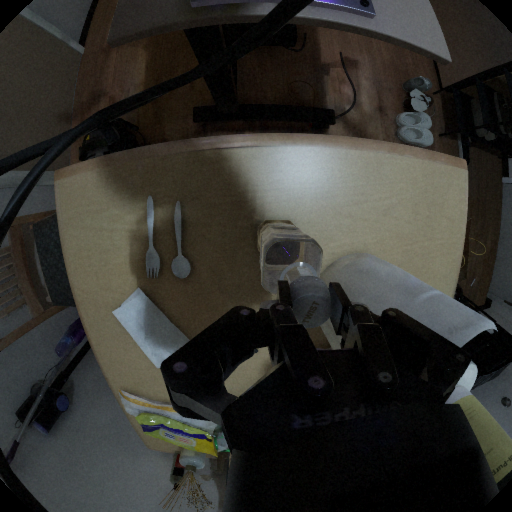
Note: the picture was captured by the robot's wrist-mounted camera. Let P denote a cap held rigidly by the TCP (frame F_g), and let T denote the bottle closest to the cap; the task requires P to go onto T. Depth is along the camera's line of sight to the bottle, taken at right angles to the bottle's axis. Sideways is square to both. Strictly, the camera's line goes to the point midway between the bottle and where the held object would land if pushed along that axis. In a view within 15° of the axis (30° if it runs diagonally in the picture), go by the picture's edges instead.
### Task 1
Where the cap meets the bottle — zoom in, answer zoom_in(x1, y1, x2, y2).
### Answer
zoom_in(250, 230, 350, 330)
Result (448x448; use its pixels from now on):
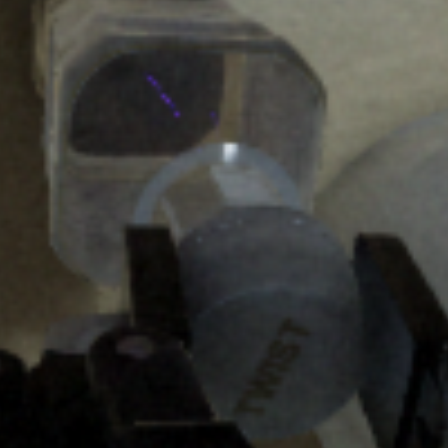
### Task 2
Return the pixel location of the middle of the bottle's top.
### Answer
(239, 270)
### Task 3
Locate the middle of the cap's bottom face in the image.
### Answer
(256, 289)
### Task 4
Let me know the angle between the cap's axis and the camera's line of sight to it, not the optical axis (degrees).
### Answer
35
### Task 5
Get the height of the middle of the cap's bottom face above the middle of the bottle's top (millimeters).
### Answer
6.4
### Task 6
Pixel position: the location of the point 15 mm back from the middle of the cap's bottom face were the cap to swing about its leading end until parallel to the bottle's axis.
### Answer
(277, 330)
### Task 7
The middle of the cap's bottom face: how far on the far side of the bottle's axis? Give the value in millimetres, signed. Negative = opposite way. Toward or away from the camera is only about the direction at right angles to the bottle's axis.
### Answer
1.3
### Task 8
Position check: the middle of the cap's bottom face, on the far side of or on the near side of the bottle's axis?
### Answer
far side
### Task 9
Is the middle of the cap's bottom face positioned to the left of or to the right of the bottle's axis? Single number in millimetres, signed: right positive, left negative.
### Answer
1.1
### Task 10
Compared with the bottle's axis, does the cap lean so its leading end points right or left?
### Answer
right
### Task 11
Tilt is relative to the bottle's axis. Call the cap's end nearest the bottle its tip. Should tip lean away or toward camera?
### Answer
away
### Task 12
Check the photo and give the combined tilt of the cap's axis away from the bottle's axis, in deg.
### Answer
11
